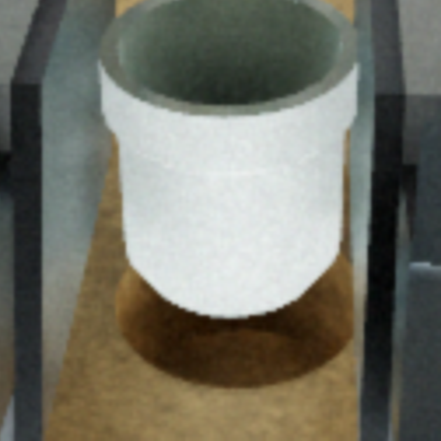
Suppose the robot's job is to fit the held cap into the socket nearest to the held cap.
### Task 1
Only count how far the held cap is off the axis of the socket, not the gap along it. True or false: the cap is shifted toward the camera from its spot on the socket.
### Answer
False

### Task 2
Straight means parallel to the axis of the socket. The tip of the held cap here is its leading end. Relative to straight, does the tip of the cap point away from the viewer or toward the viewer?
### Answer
toward

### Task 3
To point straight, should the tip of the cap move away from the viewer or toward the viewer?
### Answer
away

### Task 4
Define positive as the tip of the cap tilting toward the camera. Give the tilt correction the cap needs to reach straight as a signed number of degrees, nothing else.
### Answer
-4
